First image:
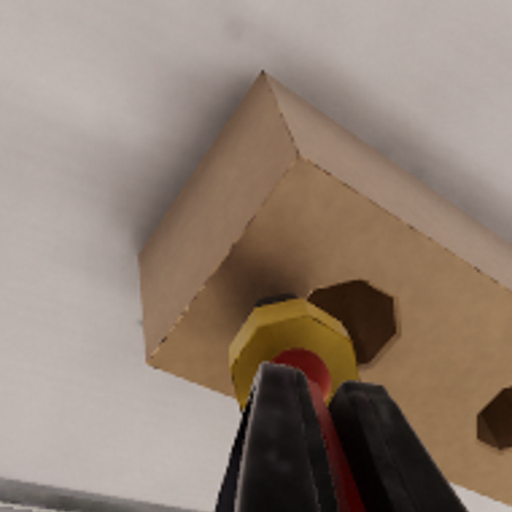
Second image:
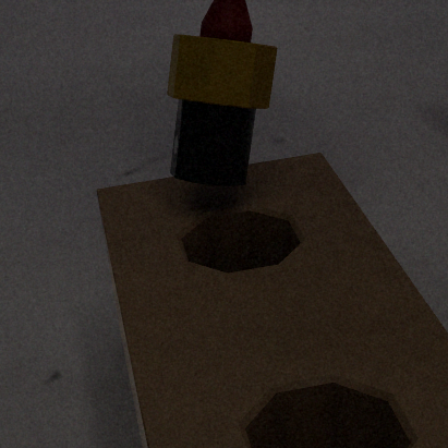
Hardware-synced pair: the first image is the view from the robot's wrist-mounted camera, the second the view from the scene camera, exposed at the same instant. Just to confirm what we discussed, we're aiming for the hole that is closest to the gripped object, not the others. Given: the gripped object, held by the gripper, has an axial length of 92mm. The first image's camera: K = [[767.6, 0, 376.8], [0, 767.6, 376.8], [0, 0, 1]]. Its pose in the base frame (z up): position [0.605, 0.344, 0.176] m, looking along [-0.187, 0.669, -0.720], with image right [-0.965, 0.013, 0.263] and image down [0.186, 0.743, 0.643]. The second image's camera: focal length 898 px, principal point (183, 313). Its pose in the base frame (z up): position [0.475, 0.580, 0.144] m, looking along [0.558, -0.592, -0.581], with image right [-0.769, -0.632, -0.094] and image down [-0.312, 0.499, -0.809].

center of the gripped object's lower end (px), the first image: (283, 332)
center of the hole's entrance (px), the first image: (344, 330)
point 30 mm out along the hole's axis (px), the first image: (380, 423)
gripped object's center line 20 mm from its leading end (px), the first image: (291, 361)
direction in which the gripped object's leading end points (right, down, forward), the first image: [-0.19, -0.32, 0.93]
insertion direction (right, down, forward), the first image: [-0.26, -0.64, 0.72]
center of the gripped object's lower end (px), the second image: (207, 179)
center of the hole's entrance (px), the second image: (239, 236)
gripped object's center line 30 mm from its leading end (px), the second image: (225, 40)
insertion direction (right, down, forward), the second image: [0.09, 0.81, 0.58]
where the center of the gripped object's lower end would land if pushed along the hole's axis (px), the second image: (209, 205)
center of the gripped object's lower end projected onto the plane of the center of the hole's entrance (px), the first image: (277, 314)
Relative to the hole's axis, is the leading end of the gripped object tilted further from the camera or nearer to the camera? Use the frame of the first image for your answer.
further
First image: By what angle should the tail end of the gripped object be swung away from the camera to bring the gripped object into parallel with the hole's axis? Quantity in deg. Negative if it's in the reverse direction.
+22.7
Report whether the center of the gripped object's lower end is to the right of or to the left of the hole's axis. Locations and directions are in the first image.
left
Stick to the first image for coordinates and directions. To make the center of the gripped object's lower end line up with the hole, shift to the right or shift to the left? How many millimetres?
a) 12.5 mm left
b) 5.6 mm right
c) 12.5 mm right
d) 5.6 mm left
c
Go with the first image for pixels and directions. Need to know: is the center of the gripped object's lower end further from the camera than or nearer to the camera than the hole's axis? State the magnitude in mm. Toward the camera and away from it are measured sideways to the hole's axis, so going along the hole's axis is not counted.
nearer, 10.2 mm
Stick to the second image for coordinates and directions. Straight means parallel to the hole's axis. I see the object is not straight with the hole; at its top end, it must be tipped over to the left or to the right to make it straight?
It must be tipped to the left.
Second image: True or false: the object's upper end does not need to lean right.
true
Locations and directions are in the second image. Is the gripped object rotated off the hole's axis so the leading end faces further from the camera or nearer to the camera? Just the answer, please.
nearer
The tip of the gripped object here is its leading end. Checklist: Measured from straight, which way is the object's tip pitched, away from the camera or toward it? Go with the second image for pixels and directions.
The tip is pitched 19.5° toward the camera.
